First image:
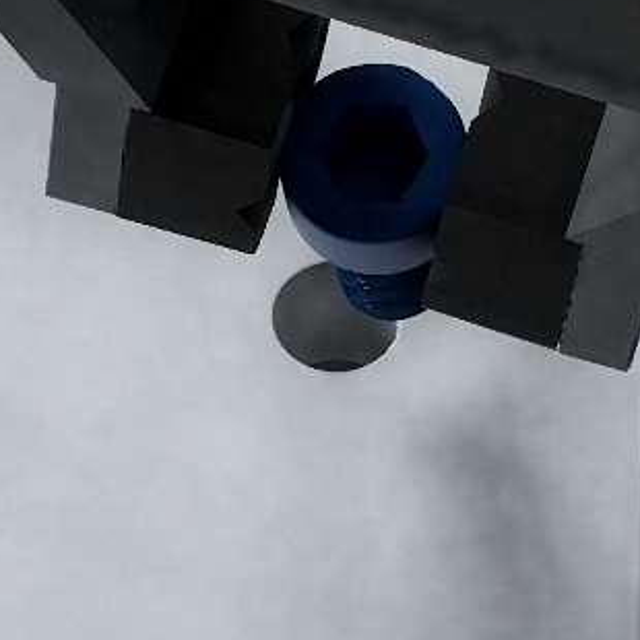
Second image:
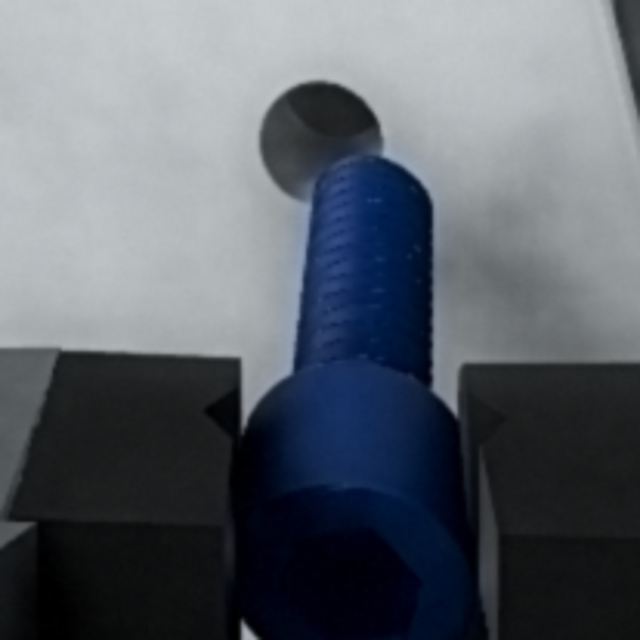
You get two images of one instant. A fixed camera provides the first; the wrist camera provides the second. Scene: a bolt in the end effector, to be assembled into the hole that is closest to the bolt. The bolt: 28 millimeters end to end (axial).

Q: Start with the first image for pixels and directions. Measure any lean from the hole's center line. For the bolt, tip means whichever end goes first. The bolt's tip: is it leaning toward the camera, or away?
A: away
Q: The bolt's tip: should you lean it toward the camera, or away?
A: toward
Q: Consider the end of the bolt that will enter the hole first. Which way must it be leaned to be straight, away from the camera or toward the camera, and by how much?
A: Toward the camera, 16°
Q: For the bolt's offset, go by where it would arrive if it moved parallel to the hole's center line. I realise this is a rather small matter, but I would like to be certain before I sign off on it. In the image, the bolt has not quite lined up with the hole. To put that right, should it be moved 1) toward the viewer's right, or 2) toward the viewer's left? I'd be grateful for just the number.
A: 2
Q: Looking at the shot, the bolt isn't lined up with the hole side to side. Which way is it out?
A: Right
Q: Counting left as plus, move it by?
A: 4.0 mm
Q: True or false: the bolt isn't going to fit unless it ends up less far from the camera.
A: False
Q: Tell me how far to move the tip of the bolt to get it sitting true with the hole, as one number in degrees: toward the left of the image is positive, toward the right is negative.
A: 3°
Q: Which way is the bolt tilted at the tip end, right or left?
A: Right
